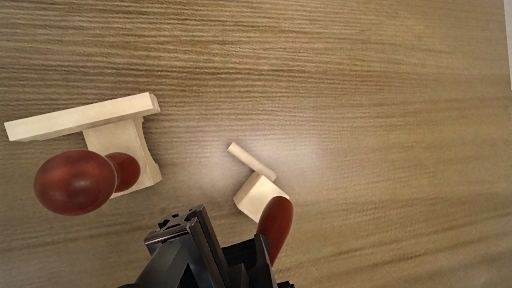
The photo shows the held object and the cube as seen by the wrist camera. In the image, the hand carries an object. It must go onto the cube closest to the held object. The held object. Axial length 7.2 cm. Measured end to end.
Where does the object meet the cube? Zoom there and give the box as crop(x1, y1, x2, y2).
crop(240, 150, 360, 270)
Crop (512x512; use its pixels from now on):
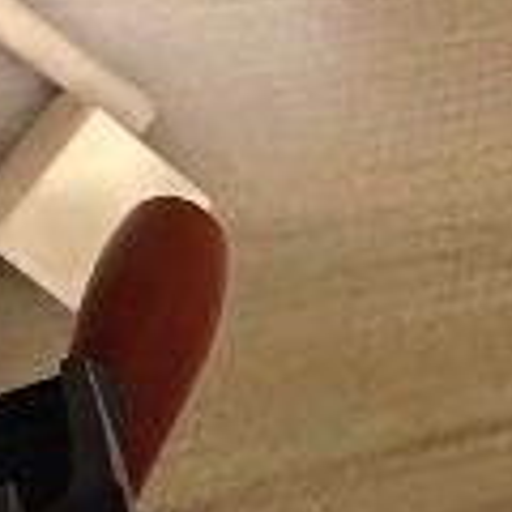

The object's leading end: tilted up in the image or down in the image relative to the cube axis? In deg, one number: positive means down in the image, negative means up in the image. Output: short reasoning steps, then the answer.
Leading end at (173, 243)
20 mm back along its center line: (145, 323)
If it were straight, that would be at (225, 282)
The difference has a component of 44.5 px down in the image
At about 7.51 px/mm, that's 44.5 / 7.51 = 5.9 mm
Its tail end leans asin(5.9 / 20) = 17° that way, so its leading end points up in the image
Final answer: -17

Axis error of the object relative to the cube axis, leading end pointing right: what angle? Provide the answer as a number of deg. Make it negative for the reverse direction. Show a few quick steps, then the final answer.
Leading end at (173, 243)
20 mm back along its center line: (145, 323)
If it were straight, that would be at (225, 282)
The difference has a component of 70.5 px left
At about 7.04 px/mm, that's 70.5 / 7.04 = 10.0 mm
Its tail end leans asin(10.0 / 20) = 30° that way, so its leading end points right
Final answer: 30

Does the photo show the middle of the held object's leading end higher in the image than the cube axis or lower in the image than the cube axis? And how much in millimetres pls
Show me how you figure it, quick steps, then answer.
Leading end at (173, 243), cube at (106, 223)
Gap along the axis ≈ 19.4 mm
Pushed straight on, it lands at (135, 214)
Its miss has a component of 7.8 px up in the image
Scale that way ≈ 5.73 px/mm
Offset = 7.8 / 5.73 = 1.4 mm
Final answer: 1.4 mm higher
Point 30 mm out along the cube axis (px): (163, 274)
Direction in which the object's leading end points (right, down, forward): [0.30, -0.27, 0.92]
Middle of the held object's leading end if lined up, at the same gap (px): (140, 254)
